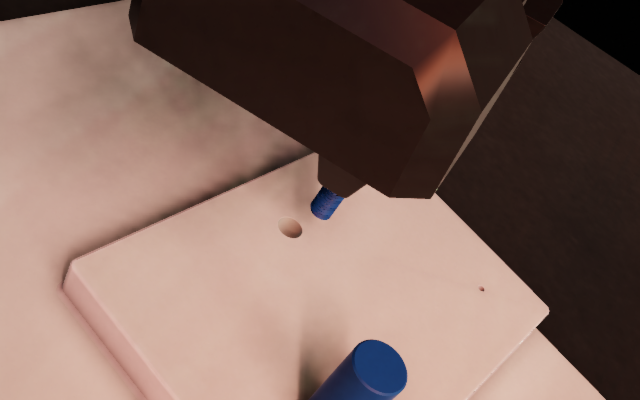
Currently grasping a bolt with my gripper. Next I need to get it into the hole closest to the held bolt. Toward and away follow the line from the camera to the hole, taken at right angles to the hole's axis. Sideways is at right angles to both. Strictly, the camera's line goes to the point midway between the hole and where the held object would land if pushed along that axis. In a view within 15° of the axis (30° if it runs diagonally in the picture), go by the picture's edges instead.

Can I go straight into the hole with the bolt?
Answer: Not yet. Move the bolt 5.4 mm left. Then guide it straight in.
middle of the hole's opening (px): [290, 227]
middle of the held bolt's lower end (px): [320, 210]
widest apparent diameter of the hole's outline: 26 px
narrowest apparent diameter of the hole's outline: 18 px
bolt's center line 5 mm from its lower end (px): [326, 201]
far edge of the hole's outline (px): [295, 219]
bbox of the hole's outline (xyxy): [278, 217, 302, 237]
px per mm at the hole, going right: 2.9
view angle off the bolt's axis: 47°
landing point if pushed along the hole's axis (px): [302, 236]
